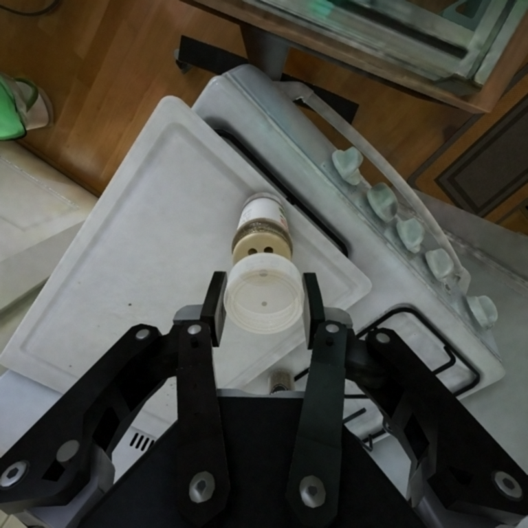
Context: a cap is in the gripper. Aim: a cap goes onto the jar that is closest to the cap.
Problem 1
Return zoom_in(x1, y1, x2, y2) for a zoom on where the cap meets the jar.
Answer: zoom_in(210, 220, 330, 340)
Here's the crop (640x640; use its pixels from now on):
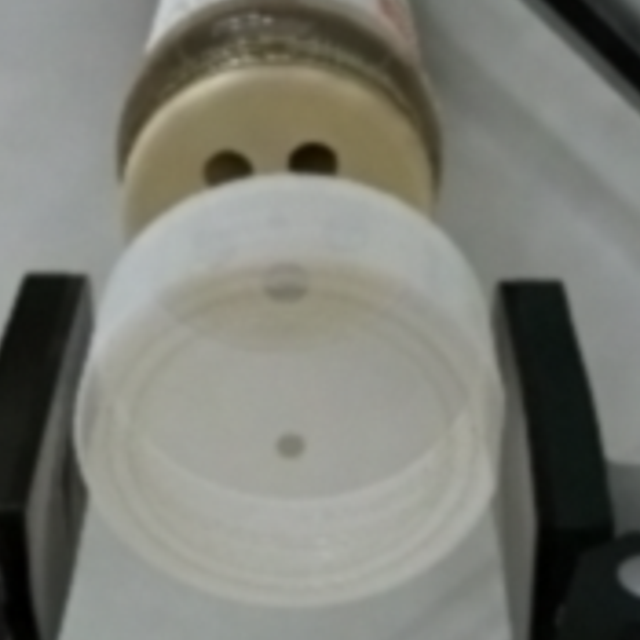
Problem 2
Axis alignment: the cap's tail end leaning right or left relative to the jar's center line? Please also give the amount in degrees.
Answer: Left, 0.1 deg
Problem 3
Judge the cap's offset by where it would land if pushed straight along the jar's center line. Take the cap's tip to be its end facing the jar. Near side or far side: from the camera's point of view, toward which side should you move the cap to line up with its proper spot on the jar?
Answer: Near side
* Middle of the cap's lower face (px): x=293, y=350
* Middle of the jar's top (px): x=277, y=222
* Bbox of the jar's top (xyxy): [118, 75, 433, 356]
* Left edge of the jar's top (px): x=117, y=215
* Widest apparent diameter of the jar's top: 319 px
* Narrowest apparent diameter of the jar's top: 281 px
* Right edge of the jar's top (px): x=436, y=228
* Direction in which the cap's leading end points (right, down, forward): [0.02, -0.47, 0.88]
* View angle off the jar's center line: 27.0 deg
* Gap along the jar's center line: 22.6 mm
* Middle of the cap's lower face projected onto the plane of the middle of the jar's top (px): x=296, y=254
